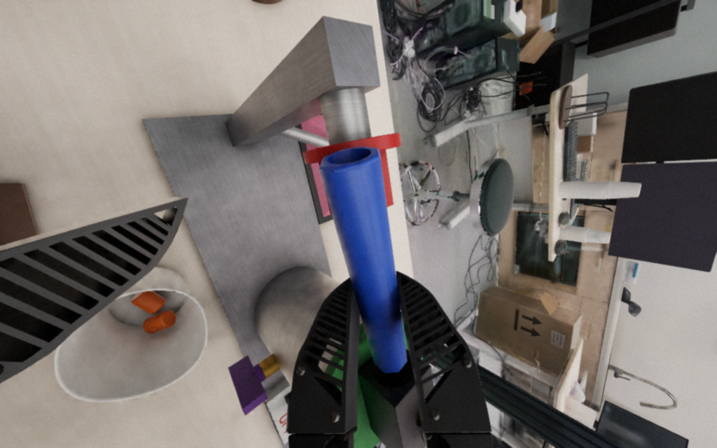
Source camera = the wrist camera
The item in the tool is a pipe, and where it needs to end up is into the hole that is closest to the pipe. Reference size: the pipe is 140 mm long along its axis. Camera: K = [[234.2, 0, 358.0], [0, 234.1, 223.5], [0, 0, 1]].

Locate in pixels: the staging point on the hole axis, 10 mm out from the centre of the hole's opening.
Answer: (390, 357)

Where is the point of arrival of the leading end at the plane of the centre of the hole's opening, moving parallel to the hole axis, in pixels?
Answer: (393, 371)

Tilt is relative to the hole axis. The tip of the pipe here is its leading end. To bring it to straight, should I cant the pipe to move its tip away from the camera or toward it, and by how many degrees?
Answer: Tip toward the camera, 14.6°

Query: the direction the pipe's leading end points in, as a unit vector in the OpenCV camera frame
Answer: [0.18, 0.82, 0.54]

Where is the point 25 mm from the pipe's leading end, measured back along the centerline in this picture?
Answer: (386, 335)

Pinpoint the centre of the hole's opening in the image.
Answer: (392, 368)

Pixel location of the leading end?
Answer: (390, 356)

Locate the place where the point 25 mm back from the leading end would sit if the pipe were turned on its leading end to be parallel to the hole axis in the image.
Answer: (385, 327)

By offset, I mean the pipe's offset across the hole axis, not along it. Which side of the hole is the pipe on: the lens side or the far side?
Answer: the lens side

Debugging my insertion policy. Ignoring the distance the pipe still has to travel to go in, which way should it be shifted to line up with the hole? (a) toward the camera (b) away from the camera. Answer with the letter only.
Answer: b
